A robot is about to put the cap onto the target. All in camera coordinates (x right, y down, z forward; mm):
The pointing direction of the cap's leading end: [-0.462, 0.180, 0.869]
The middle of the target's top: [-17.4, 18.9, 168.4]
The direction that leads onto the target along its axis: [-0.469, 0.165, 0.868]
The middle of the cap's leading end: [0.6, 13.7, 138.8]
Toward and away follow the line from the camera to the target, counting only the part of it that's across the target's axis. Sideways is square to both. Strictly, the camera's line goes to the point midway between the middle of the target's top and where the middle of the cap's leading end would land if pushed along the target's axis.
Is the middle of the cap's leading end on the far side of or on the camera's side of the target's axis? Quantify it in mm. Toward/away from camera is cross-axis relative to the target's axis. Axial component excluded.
Far side, 2 mm

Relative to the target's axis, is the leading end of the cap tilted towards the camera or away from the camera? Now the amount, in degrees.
Away, 0.3 deg

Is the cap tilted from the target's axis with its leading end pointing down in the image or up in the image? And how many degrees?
Down, 0.9 deg
